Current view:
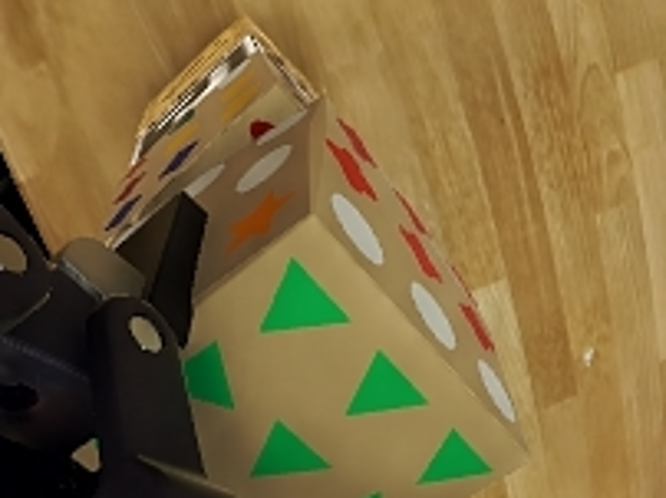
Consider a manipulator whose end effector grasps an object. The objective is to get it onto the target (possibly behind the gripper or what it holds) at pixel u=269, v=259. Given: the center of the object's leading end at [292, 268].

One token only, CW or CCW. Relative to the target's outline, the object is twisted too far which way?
CW
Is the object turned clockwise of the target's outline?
Yes.
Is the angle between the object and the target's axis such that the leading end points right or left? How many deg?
8° right
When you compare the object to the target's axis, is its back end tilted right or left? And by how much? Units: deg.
8° left
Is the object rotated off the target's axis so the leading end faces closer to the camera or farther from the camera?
closer
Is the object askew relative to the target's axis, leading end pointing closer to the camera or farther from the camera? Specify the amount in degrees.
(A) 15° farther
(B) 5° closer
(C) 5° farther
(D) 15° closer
B
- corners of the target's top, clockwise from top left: [88, 258], [277, 79], [443, 258], [263, 410]
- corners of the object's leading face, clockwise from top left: [107, 241], [321, 88], [471, 291], [268, 409]
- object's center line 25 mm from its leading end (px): [291, 336]
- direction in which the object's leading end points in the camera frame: [0.06, -0.43, 0.90]
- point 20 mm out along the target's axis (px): [278, 299]
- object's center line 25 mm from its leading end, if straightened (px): [307, 322]
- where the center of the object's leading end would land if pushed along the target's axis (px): [288, 254]
